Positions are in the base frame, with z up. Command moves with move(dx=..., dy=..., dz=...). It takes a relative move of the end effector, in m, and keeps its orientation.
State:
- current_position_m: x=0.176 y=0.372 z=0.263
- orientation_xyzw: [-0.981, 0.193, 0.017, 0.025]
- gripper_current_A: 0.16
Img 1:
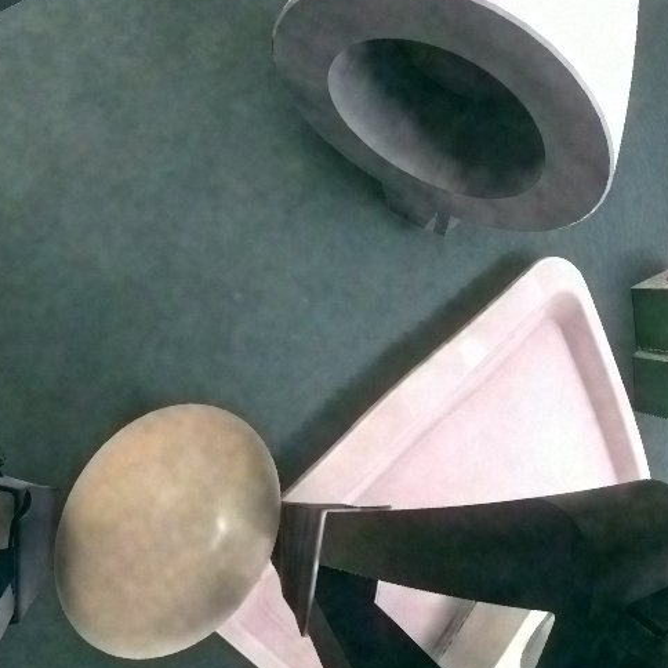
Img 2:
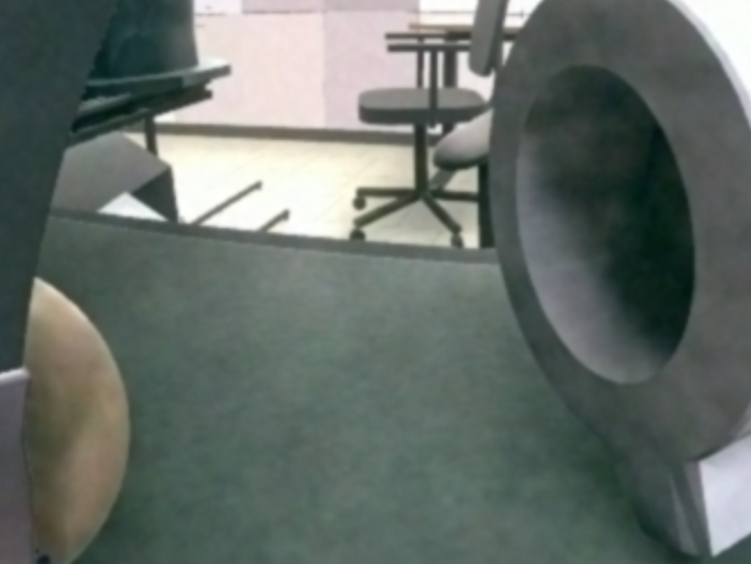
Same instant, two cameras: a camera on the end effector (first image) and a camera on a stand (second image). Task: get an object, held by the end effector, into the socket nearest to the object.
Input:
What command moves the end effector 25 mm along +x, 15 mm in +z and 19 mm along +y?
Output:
move(dx=0.025, dy=0.019, dz=0.015)
